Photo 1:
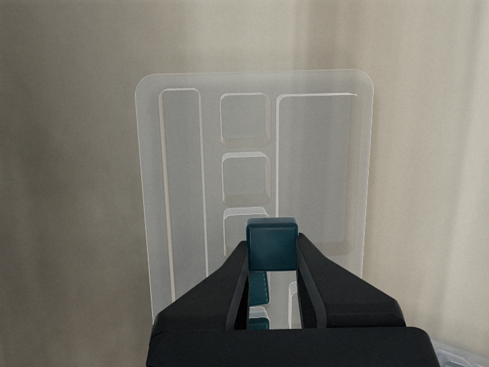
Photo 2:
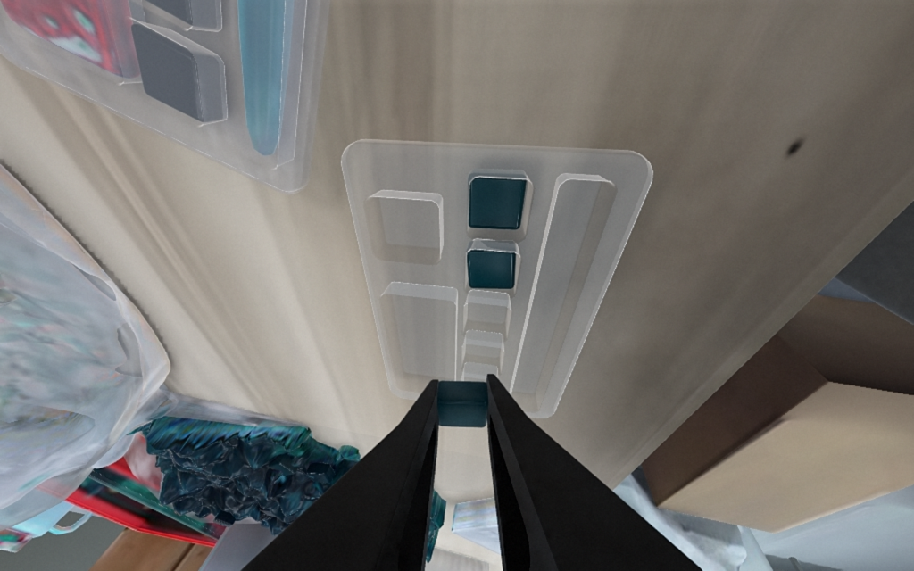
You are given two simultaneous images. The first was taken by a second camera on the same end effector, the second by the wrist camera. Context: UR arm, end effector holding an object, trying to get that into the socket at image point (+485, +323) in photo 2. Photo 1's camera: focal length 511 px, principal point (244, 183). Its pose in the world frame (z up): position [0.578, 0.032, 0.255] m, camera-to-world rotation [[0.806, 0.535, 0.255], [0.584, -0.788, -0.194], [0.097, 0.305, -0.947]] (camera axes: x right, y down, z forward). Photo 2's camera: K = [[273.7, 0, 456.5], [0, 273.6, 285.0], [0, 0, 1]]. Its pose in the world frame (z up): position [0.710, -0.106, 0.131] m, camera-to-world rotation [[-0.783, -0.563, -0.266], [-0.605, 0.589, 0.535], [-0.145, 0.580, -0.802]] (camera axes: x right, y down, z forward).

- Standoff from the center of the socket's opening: 30.2 mm
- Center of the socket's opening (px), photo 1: (247, 237)

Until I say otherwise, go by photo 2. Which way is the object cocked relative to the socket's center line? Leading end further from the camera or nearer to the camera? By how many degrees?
0.9° nearer

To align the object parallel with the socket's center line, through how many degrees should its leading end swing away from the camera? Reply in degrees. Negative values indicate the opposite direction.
0.9
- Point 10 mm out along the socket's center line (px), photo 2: (484, 339)

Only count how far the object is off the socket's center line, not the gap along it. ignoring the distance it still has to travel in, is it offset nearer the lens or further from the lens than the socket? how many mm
further from the lens, 12.3 mm
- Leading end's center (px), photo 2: (462, 393)
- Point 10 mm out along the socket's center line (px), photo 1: (249, 246)
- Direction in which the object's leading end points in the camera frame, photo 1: [0.02, -0.29, 0.96]
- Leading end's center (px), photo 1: (271, 239)
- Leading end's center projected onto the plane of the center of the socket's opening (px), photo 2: (470, 339)
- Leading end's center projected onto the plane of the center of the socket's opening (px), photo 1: (262, 212)
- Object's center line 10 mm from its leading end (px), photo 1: (272, 249)
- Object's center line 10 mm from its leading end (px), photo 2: (462, 416)
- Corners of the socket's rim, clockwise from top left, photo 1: (223, 215), (271, 213), (270, 258), (224, 261)

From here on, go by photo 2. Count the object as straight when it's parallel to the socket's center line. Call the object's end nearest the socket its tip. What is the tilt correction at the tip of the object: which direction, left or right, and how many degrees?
Right, 6.6°

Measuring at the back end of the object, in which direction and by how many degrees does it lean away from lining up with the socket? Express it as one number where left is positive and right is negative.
-6.6°
